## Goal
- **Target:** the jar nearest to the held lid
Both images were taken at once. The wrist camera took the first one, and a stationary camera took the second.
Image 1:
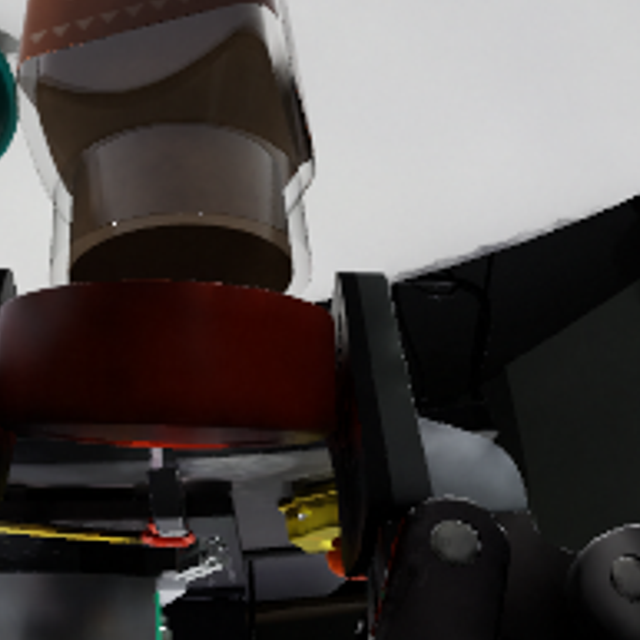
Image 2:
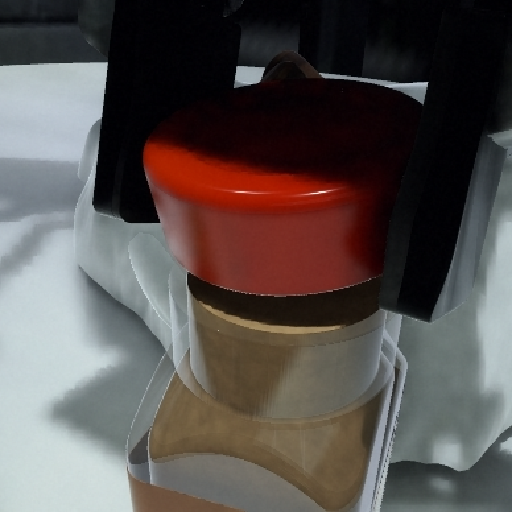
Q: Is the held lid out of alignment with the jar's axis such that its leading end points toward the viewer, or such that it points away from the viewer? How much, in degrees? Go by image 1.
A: toward, 12°
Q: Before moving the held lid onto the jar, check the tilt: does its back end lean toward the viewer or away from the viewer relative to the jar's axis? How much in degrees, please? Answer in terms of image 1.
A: away, 12°
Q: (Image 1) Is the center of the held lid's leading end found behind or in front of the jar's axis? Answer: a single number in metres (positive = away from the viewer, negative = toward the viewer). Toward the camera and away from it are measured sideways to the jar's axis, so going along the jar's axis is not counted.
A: -0.0056
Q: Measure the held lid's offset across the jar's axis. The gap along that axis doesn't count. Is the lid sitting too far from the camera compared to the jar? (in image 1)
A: No
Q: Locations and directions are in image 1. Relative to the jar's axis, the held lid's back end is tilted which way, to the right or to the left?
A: left
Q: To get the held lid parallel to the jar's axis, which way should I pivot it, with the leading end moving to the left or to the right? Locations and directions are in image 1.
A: left
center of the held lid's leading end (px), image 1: (165, 324)
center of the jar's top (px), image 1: (180, 284)
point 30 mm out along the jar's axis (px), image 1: (188, 489)
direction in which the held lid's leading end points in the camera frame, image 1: [0.03, -0.93, 0.37]
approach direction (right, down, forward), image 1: [-0.03, -0.83, 0.55]
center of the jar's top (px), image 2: (291, 272)
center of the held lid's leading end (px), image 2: (304, 209)
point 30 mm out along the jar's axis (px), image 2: (302, 87)
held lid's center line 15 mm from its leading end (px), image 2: (293, 125)
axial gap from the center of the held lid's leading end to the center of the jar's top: 0.0088 m
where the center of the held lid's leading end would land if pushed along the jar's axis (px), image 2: (301, 255)
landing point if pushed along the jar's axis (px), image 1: (164, 266)
